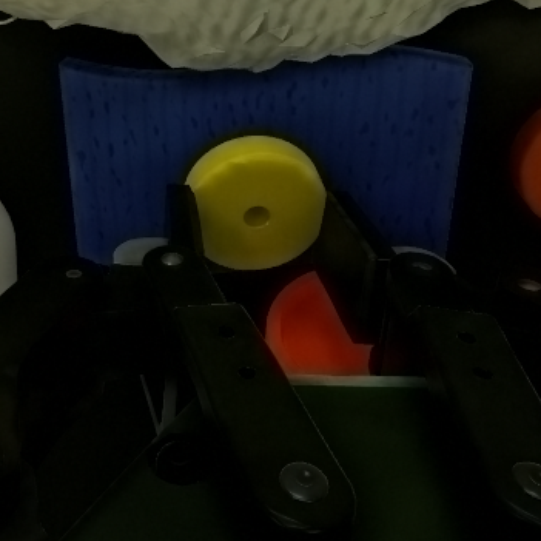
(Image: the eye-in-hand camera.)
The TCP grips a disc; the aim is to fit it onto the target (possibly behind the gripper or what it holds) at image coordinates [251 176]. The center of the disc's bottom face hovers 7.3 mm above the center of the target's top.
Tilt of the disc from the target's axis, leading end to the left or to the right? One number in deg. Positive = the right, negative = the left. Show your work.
Leading end at (250, 193)
10 mm back along its center line: (256, 215)
If it were straight, that would be at (248, 210)
The difference has a component of 9.0 px to the right
At about 4.02 px/mm, that's 9.0 / 4.02 = 2.2 mm
Its tail end leans asin(2.2 / 10) = 13° that way, so its leading end points to the left
So: -13
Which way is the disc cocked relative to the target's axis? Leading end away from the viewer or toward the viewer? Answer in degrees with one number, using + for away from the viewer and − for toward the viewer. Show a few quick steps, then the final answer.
Leading end at (250, 193)
10 mm back along its center line: (256, 215)
If it were straight, that would be at (248, 210)
The difference has a component of 4.5 px away from the viewer
At about 3.52 px/mm, that's 4.5 / 3.52 = 1.3 mm
Its tail end leans asin(1.3 / 10) = 7° that way, so its leading end points toward the viewer
So: -7
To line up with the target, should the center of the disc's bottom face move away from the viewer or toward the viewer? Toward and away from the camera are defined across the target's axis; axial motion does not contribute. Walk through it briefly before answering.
Leading end at (250, 193), target at (251, 176)
Gap along the axis ≈ 7.3 mm
Pushed straight on, it lands at (251, 181)
Its miss has a component of 5.2 px away from the viewer
Scale that way ≈ 3.3 px/mm
Offset = 5.2 / 3.3 = 1.6 mm
So: Toward
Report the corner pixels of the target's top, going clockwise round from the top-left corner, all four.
(47, 67), (474, 47), (453, 284), (80, 274)
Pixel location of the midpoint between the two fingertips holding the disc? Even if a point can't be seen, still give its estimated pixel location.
(251, 218)
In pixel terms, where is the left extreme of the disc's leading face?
(182, 192)
